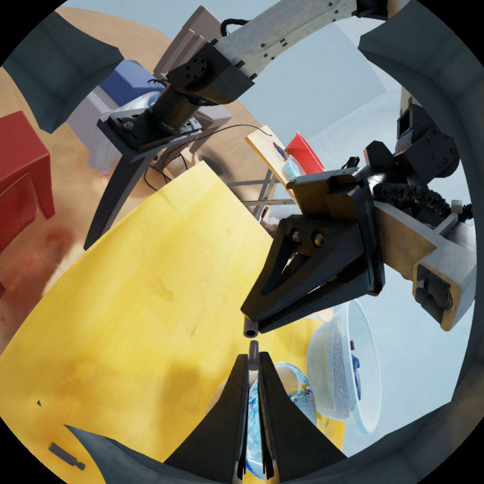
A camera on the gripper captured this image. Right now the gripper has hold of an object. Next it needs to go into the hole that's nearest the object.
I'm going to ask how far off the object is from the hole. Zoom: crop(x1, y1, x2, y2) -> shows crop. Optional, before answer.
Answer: crop(200, 300, 300, 400)
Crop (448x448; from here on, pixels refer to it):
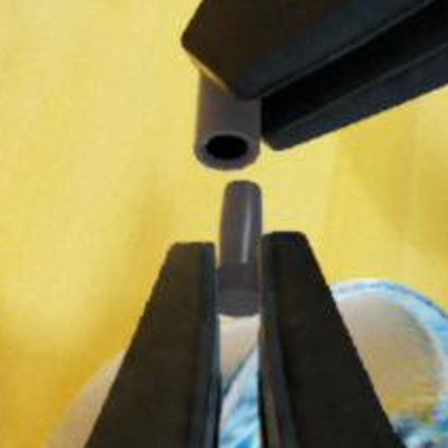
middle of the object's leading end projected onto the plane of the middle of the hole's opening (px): [244, 140]
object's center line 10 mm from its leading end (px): [239, 259]
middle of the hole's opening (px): [227, 150]
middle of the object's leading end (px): [242, 190]
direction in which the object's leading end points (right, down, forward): [0.07, -0.42, 0.90]
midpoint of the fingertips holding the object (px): [237, 266]
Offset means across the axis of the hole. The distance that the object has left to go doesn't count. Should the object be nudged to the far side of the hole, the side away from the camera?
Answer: Yes
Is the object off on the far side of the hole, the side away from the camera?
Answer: No
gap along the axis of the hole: 8.2 mm
